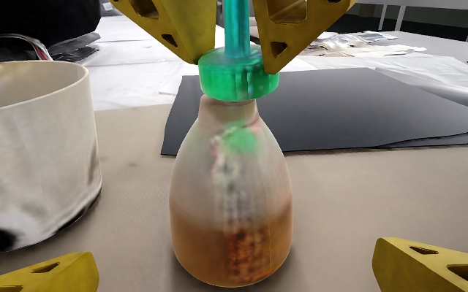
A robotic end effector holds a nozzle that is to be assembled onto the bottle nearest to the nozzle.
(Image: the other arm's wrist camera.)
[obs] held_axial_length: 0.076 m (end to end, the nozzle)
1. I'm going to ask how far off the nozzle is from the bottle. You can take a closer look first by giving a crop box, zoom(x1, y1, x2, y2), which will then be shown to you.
zoom(200, 0, 360, 160)
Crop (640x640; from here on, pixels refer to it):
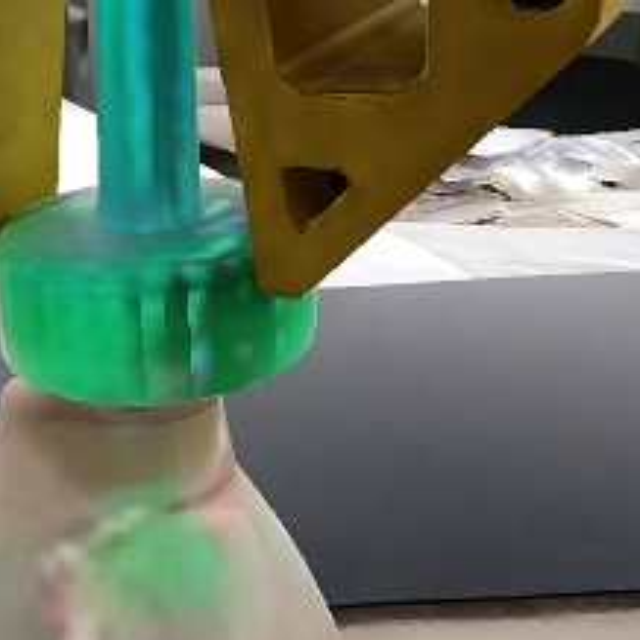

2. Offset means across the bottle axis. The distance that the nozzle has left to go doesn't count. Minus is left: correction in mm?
-5 mm

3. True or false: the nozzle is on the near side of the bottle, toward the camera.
True

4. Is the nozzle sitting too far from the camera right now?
No

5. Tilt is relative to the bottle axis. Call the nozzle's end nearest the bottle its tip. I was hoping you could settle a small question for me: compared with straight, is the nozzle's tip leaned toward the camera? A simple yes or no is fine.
No

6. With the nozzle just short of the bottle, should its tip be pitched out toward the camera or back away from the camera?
Out toward the camera

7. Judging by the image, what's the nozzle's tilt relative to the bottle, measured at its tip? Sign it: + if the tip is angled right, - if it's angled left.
4°

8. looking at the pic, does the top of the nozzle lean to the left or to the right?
left

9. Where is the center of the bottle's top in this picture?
(111, 389)

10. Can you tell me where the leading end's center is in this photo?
(158, 340)

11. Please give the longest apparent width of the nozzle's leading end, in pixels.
313 px

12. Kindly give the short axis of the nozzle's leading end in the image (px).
127 px

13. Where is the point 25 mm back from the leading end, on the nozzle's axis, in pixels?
(140, 79)

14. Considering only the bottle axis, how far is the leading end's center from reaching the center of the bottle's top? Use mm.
7 mm

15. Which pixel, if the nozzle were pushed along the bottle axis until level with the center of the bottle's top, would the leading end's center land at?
(158, 403)

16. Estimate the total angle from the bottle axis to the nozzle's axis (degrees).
7°
